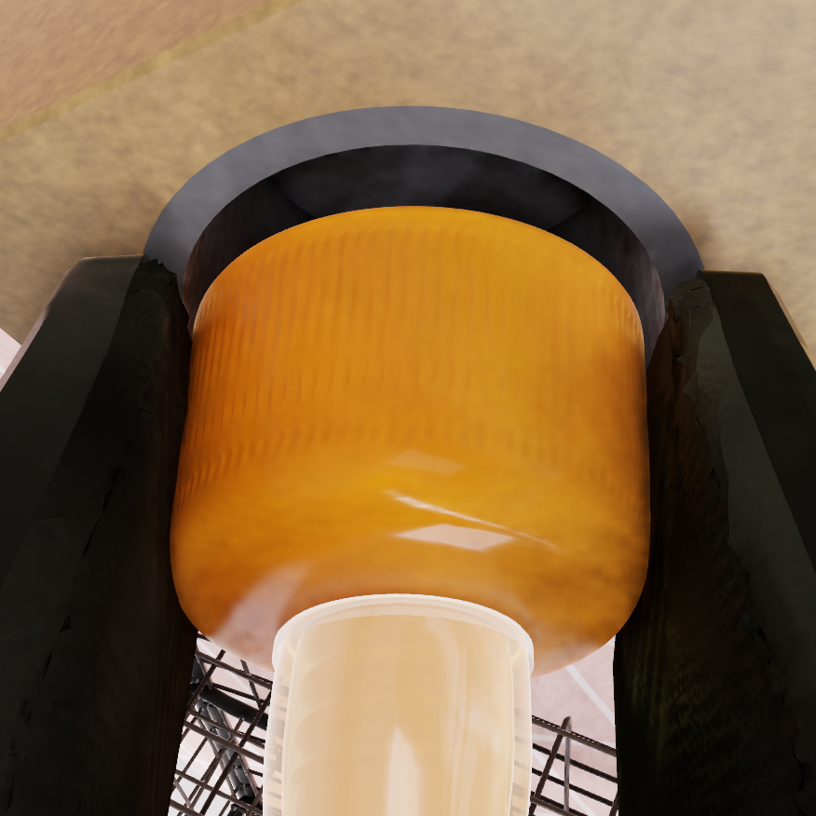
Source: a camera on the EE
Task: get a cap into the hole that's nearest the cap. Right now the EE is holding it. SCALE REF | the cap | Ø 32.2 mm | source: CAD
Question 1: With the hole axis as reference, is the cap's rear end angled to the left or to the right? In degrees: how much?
0 degrees

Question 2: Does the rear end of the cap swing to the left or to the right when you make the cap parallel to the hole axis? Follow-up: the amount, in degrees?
0 degrees

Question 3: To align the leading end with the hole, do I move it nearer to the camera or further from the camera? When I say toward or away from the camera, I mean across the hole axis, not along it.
further

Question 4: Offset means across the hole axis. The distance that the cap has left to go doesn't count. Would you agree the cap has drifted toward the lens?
Yes

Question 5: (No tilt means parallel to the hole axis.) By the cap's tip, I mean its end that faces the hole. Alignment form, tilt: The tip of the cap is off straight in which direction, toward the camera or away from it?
The tip is off straight by 4° toward the camera.

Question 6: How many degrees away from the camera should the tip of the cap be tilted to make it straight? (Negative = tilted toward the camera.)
4°

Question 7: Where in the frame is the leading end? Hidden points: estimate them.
(419, 342)

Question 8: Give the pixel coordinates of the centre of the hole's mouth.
(422, 326)

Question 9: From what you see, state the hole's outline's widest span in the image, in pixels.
482

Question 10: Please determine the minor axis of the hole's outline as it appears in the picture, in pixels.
315

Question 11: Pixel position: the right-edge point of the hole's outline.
(660, 341)

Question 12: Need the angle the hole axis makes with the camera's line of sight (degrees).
50

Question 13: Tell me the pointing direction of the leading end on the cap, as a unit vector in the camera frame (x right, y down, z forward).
[0.04, -0.75, 0.66]

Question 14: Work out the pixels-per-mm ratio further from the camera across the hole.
8.3

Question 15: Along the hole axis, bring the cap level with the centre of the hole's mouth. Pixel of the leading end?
(422, 297)

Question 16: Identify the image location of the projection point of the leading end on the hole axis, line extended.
(419, 371)

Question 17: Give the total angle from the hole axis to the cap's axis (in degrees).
4
